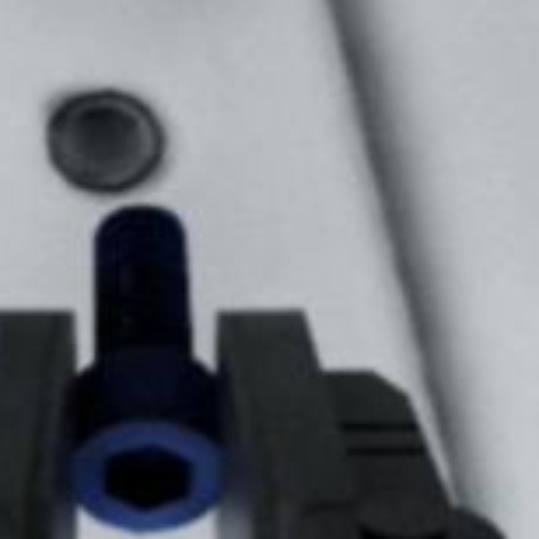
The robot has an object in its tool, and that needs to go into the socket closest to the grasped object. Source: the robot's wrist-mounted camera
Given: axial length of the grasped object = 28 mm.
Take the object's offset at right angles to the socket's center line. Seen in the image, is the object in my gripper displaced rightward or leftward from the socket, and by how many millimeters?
Rightward, 3.4 mm
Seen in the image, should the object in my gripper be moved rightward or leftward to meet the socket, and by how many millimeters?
Leftward, 3.4 mm
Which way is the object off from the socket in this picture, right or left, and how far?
Right, 3.4 mm
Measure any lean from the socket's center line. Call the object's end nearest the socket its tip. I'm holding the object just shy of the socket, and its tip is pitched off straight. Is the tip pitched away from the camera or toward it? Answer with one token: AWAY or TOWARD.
TOWARD
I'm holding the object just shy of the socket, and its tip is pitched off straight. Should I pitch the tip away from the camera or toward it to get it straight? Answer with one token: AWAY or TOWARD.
AWAY
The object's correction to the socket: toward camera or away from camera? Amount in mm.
Away from camera, 1.9 mm.
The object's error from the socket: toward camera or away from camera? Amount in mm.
Toward camera, 1.9 mm.
